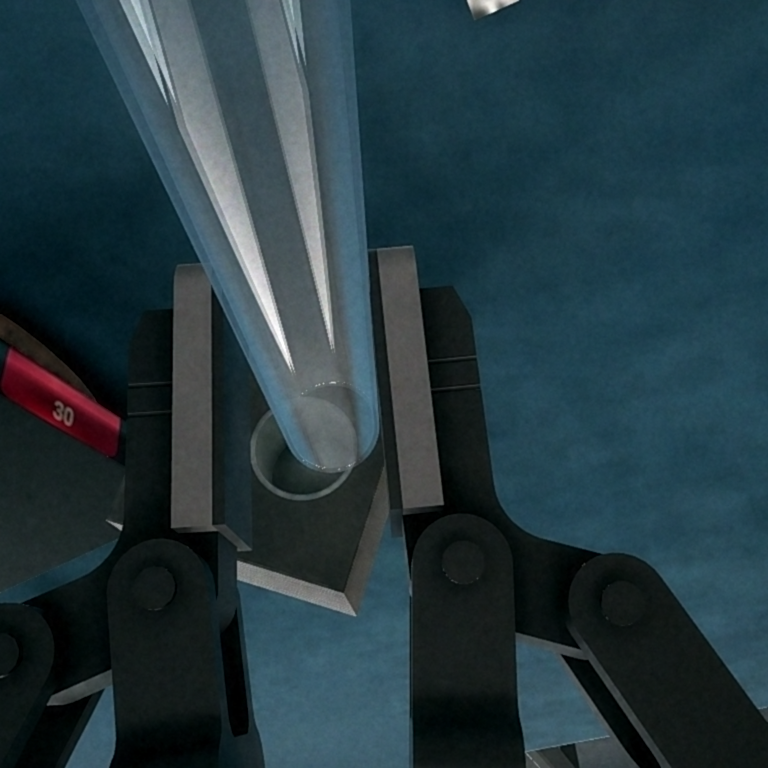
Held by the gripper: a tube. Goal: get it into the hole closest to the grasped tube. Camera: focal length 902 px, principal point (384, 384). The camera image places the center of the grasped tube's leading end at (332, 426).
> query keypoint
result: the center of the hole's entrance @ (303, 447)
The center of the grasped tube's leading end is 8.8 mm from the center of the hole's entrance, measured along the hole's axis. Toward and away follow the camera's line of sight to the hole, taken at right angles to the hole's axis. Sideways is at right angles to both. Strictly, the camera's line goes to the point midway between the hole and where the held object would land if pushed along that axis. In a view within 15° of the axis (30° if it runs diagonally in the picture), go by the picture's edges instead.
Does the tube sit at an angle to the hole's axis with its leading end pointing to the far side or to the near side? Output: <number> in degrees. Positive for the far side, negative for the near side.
4

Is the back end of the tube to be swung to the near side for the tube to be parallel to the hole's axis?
No
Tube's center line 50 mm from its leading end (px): (310, 343)
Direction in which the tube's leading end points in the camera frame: [0.01, 0.30, 0.95]
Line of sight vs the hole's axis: 19 degrees
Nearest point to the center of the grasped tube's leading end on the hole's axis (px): (298, 435)
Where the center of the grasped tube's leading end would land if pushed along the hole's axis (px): (335, 439)
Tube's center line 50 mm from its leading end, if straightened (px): (302, 326)
